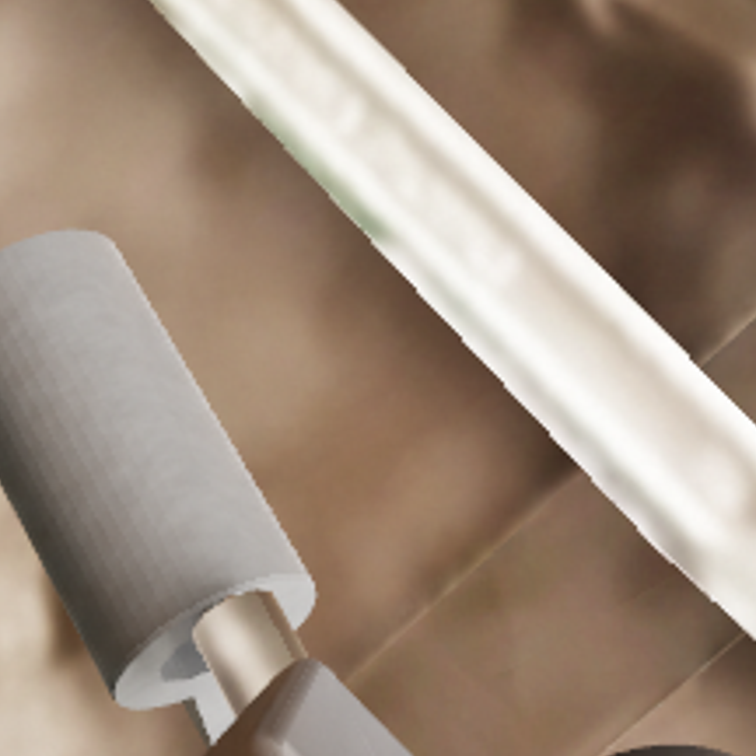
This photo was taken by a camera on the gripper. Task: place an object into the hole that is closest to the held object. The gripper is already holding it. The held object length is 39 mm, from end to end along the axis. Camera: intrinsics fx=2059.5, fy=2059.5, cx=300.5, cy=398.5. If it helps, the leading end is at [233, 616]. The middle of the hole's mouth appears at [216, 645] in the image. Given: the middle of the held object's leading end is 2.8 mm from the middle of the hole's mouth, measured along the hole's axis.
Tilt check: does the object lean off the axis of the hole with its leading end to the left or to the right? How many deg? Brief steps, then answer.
Leading end at [233, 616]
10 mm back along its center line: [286, 714]
If it were straight, that would be at [289, 715]
The difference has a component of 2.3 px to the left
At about 12.12 px/mm, that's 2.3 / 12.12 = 0.2 mm
Its back end leans asin(0.2 / 10) = 1° that way, so its leading end points to the right
Answer: 1° right
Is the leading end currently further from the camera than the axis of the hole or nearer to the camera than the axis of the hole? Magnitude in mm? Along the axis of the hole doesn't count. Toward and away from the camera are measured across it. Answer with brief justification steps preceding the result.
Leading end at [233, 616], hole at [216, 645]
Gap along the axis ≈ 2.8 mm
Pushed straight in, it lands at [218, 589]
Its miss has a component of 48.2 px nearer to the camera
Scale that way ≈ 3.82 px/mm
Offset = 48.2 / 3.82 = 12.6 mm
Answer: 12.6 mm nearer
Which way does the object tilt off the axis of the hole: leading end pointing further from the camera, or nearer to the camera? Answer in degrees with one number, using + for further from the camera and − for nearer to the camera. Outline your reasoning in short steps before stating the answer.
Leading end at [233, 616]
10 mm back along its center line: [286, 714]
If it were straight, that would be at [289, 715]
The difference has a component of 2.4 px nearer to the camera
At about 3.43 px/mm, that's 2.4 / 3.43 = 0.7 mm
Its back end leans asin(0.7 / 10) = 4° that way, so its leading end points further from the camera
Answer: 4
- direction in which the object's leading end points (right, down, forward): [-0.45, -0.76, 0.46]
